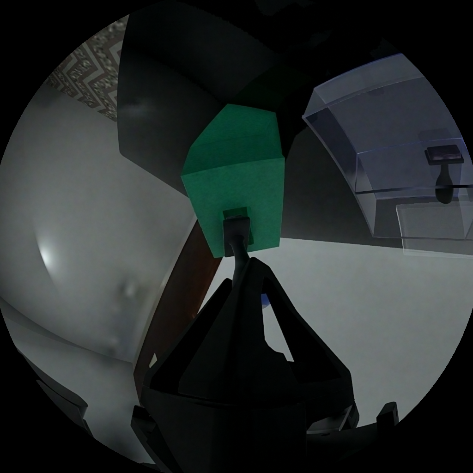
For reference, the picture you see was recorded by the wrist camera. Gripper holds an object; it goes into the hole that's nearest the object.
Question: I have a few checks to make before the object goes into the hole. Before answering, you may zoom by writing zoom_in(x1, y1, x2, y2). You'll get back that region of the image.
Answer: zoom_in(160, 180, 260, 280)
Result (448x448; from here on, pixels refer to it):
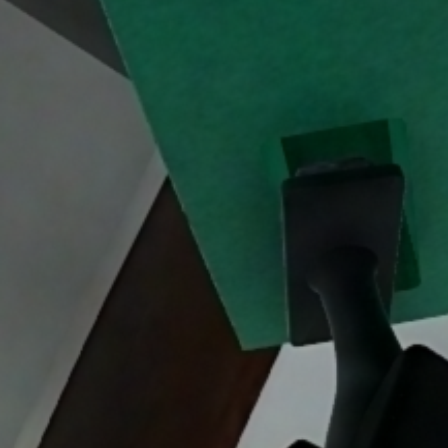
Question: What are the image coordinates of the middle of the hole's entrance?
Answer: (349, 223)
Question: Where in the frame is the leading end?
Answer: (331, 233)
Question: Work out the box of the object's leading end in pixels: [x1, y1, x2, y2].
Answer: [293, 152, 372, 301]
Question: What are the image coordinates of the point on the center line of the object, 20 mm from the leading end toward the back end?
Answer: (360, 327)
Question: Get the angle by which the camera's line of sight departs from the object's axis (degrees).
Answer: 48
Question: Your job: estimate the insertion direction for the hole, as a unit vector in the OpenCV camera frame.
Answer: [-0.12, -0.75, 0.65]
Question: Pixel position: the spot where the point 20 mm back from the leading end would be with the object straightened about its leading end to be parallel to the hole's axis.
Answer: (345, 330)
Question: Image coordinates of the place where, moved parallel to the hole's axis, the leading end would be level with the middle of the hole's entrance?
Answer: (330, 223)
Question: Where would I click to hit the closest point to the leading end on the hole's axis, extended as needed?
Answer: (351, 233)
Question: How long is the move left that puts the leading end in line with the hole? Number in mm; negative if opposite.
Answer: -3.3
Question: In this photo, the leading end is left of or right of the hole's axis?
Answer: Left
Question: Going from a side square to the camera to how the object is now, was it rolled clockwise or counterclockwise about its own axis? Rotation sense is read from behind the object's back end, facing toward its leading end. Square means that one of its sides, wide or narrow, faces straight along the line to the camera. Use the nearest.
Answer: Clockwise
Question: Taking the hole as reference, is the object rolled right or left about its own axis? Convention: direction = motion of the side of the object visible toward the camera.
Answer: Right
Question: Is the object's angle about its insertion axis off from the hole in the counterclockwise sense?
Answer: No.
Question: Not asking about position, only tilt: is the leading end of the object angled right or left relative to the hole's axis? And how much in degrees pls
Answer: 6° left
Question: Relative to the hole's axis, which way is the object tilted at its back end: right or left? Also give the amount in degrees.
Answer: 6° right
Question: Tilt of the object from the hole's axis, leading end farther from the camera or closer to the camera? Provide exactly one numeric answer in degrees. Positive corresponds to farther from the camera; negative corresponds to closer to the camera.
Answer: 0
